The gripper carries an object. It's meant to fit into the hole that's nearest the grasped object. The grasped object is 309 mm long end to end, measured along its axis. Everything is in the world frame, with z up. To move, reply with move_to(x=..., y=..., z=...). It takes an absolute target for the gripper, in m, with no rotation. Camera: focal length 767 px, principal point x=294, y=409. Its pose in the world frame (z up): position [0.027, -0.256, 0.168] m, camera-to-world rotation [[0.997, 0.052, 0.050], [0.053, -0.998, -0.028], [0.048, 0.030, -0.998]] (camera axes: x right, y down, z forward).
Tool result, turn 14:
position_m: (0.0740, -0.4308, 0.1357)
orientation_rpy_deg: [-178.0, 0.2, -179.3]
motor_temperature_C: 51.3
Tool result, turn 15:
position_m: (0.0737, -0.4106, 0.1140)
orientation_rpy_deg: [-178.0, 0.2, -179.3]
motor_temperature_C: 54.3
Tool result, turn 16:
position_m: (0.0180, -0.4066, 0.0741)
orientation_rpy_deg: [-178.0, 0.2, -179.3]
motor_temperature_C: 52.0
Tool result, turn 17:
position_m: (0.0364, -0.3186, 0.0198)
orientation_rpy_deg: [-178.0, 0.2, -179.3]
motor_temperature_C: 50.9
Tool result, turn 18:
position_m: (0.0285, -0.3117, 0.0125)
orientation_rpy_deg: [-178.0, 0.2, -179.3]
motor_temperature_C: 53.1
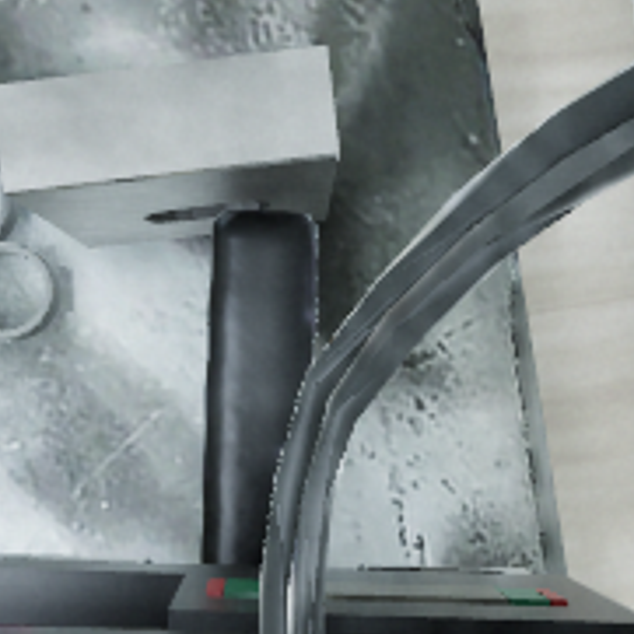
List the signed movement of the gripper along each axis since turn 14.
(-0.0455, 0.1191, -0.1232)
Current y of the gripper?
-0.3117 m
